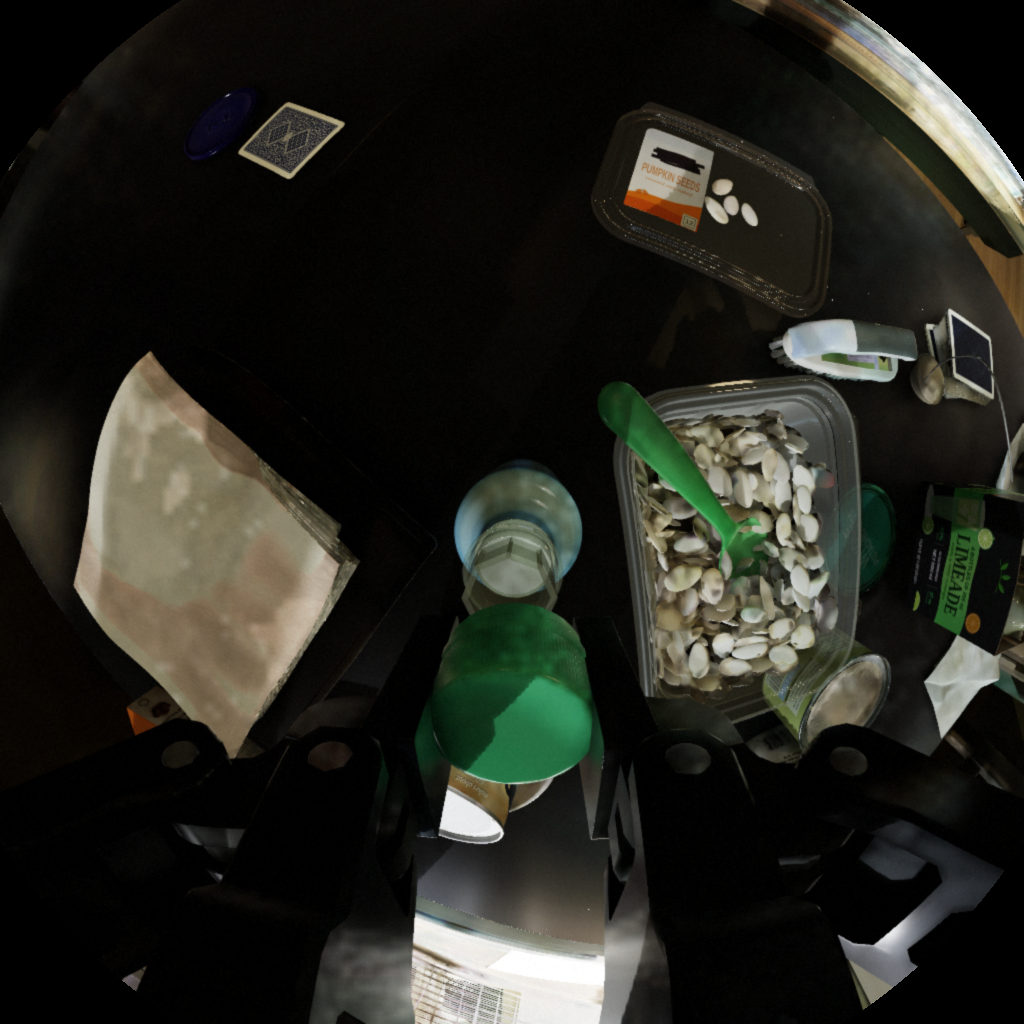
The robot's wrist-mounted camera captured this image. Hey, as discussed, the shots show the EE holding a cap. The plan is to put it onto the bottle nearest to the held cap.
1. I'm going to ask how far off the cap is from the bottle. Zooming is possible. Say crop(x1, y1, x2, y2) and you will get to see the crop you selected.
crop(410, 470, 700, 760)
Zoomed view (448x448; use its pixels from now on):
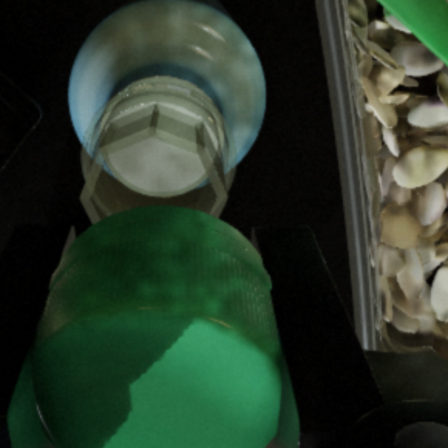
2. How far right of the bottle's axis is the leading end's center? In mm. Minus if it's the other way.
2
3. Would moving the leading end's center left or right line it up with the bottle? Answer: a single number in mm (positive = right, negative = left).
-2
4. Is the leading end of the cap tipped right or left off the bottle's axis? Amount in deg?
Left, 1°
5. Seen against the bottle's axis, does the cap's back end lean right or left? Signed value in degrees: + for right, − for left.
1
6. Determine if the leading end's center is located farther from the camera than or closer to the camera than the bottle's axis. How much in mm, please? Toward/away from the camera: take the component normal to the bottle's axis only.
Farther, 5 mm
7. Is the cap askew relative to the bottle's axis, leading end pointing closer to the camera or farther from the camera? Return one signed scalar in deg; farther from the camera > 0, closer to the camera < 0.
-6
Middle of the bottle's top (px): (153,198)
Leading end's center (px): (162,299)
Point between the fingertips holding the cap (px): (163,292)
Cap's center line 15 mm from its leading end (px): (158,386)
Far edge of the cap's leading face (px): (152,377)
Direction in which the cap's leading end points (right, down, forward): [0.03, -0.26, 0.97]
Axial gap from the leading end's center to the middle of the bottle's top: 19 mm
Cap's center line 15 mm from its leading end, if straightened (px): (156,375)
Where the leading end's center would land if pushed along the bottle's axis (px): (166,232)
